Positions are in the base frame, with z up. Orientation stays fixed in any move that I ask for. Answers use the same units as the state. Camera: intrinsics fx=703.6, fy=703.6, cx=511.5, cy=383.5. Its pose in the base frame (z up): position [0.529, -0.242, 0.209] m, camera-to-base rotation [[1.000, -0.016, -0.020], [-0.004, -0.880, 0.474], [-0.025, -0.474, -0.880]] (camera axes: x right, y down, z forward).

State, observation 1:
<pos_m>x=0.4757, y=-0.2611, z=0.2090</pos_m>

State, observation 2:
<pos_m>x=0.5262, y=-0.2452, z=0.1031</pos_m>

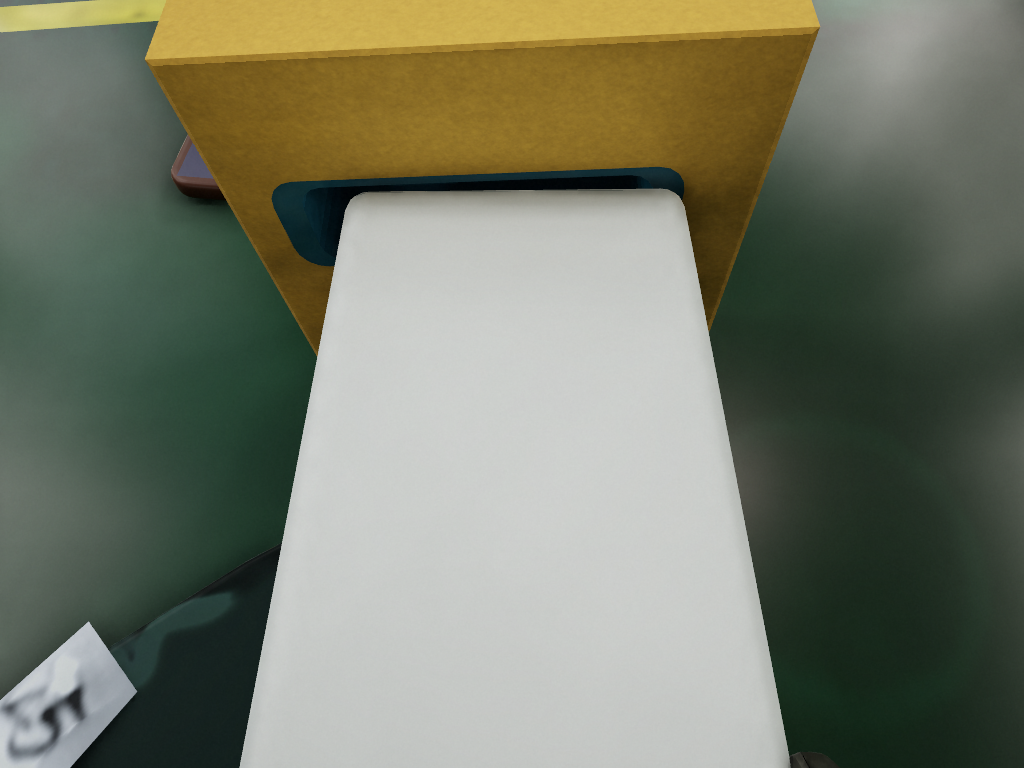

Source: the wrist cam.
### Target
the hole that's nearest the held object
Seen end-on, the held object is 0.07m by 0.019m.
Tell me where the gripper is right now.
x=0.5262, y=-0.2452, z=0.1031
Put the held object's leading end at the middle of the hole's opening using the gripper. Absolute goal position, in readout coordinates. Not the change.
x=0.5183, y=-0.2437, z=0.0996
